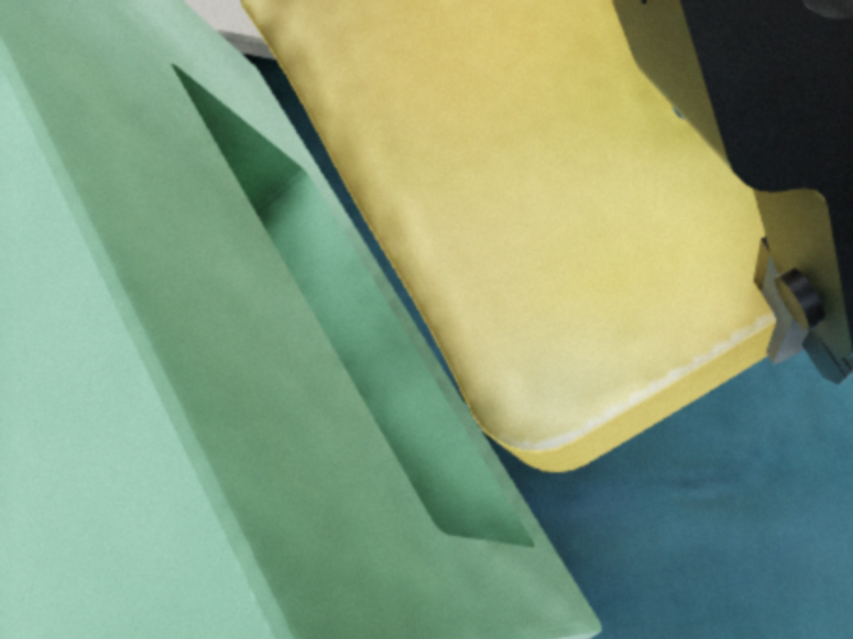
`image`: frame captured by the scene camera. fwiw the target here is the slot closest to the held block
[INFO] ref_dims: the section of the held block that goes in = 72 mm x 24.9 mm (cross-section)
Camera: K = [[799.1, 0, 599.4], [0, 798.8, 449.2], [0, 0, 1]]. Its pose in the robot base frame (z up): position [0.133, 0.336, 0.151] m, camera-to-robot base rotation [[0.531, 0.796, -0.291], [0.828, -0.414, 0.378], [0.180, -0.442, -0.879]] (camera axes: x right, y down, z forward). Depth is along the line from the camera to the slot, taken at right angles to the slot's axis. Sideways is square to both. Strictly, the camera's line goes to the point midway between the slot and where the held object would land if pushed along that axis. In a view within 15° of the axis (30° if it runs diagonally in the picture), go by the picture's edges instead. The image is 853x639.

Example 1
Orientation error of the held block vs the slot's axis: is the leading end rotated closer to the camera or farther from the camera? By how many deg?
closer, 6°
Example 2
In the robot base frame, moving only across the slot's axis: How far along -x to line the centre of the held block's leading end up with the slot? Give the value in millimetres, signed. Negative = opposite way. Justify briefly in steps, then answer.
Move down in the image ≈ 4.4 mm, along [0.81, 0.30, -0.51]
Move farther from the camera ≈ 7.6 mm, along [-0.59, 0.41, -0.69]
x: 4.4 × 0.81 + 7.6 × -0.59 = -0.9 mm
Answer: 0.9
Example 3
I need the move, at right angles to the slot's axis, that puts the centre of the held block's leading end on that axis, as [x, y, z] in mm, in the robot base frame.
[-1.0, 4.5, -7.5]
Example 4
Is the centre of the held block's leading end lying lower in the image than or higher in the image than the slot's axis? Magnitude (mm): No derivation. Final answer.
higher, 4.4 mm
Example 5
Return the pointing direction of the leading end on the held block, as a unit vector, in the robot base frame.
[-0.05, -0.93, -0.36]
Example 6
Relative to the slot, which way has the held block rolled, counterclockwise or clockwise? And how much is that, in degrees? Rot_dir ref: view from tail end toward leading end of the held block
counterclockwise, 9°
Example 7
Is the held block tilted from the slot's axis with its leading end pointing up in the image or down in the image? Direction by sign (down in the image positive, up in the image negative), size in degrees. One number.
-8
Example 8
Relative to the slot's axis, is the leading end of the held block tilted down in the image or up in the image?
up
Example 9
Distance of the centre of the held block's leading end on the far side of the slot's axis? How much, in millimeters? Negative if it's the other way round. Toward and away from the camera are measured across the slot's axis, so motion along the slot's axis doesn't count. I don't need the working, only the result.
-7.6
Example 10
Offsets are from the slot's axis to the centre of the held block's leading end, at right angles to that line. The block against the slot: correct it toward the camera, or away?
away
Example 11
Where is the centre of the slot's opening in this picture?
(357, 310)
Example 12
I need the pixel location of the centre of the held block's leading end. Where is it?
(383, 244)
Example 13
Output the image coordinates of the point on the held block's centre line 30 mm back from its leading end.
(587, 125)
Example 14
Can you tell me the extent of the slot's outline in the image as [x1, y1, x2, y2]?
[167, 58, 537, 548]
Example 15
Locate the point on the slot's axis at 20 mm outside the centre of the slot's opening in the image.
(470, 221)
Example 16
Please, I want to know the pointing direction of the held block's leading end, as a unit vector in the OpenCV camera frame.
[-0.86, 0.51, -0.02]
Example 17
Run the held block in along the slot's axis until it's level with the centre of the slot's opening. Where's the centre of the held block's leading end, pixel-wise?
(323, 293)
